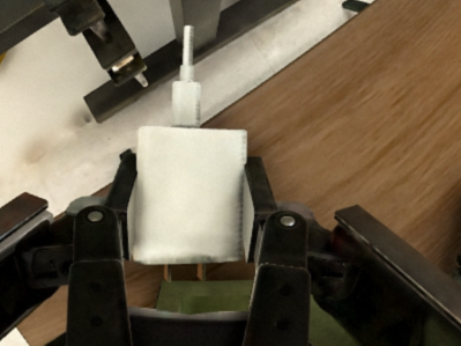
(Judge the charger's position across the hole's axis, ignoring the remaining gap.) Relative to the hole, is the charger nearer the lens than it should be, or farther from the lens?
Nearer
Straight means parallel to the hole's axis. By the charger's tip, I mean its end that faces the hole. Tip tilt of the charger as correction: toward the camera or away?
As correction, the tip should be tilted 4° away from the camera.
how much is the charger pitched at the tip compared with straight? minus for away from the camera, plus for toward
+4°
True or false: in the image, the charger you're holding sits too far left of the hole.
True
